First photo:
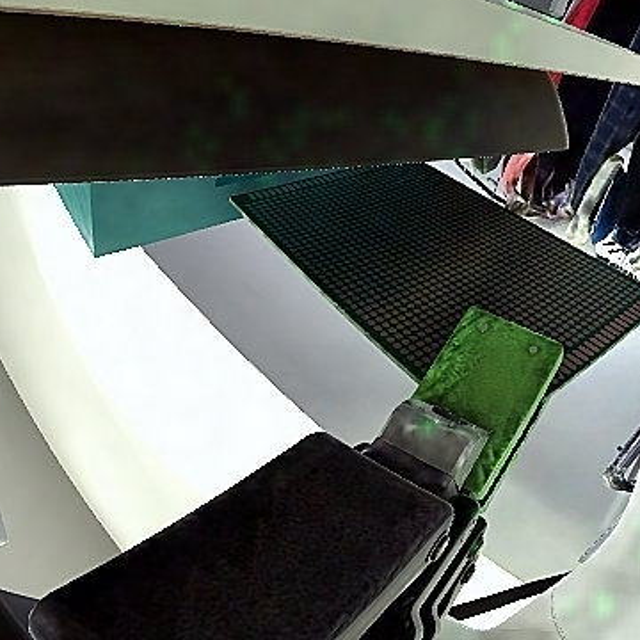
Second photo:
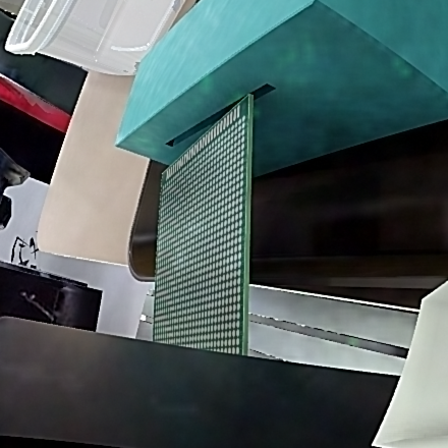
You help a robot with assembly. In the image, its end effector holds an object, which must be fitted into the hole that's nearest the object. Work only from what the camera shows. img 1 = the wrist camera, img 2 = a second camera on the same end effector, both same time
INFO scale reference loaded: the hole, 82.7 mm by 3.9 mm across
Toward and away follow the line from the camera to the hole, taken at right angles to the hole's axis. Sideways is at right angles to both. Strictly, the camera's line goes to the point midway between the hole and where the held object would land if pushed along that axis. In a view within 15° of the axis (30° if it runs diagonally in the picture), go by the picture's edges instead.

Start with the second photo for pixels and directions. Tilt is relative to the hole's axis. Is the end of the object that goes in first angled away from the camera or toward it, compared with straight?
away

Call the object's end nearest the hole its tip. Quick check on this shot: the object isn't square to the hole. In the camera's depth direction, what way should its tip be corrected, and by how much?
Toward the camera, 4°

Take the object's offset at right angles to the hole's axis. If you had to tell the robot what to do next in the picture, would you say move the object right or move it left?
I'd say move it right.

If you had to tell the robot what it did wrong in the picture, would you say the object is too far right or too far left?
I'd say it's too far left.

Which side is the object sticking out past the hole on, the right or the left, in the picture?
left

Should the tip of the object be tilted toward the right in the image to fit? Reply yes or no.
yes

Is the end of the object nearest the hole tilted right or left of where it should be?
left

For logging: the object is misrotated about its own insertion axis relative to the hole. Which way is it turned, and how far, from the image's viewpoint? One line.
counterclockwise 4 degrees

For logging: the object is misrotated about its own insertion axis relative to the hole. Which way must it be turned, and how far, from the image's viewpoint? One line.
clockwise 4 degrees
